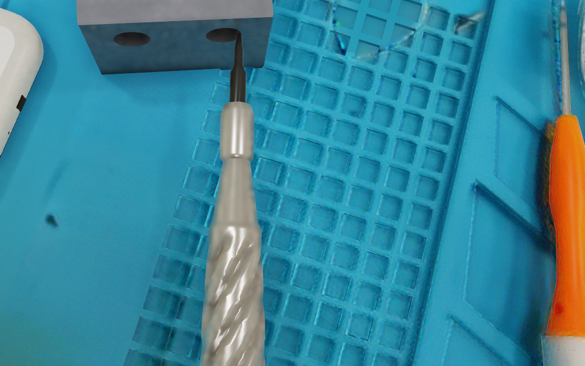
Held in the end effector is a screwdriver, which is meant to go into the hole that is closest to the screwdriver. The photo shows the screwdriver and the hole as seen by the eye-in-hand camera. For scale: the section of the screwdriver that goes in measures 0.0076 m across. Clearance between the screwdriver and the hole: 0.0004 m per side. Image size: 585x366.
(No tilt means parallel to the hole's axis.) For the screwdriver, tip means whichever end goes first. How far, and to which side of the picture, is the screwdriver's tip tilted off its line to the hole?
5° to the right
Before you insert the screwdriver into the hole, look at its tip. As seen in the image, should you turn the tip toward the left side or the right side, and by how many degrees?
The left side, 5 degrees
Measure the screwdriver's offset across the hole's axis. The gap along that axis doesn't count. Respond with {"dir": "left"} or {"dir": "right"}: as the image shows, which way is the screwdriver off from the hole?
{"dir": "right"}
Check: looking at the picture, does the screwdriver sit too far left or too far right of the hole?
Too far right
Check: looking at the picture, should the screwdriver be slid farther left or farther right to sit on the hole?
Farther left
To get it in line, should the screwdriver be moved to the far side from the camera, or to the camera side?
To the far side from the camera, 3 mm.
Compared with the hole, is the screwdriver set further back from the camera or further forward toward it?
Further forward
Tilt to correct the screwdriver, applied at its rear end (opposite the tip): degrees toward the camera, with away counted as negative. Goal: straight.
-3°
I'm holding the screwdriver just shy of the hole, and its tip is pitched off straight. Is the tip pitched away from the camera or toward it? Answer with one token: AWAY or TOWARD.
AWAY
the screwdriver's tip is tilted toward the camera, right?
no
